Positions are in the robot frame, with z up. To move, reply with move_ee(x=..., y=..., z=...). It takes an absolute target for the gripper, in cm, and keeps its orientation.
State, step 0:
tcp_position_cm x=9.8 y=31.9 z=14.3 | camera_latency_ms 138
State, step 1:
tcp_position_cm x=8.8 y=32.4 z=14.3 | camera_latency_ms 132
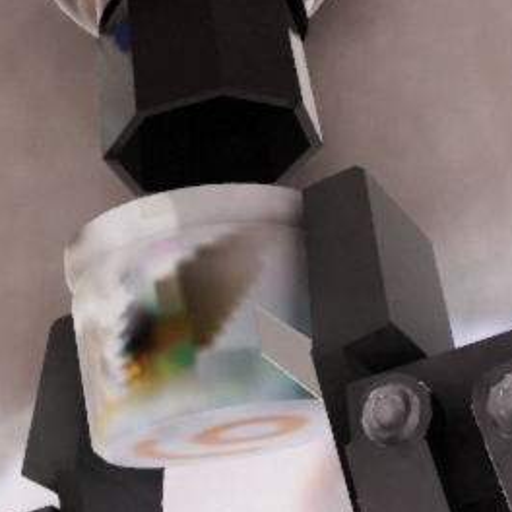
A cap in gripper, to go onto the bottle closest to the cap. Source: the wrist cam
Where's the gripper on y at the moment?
32.4

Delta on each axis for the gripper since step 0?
x=-1.0 y=0.5 z=0.0
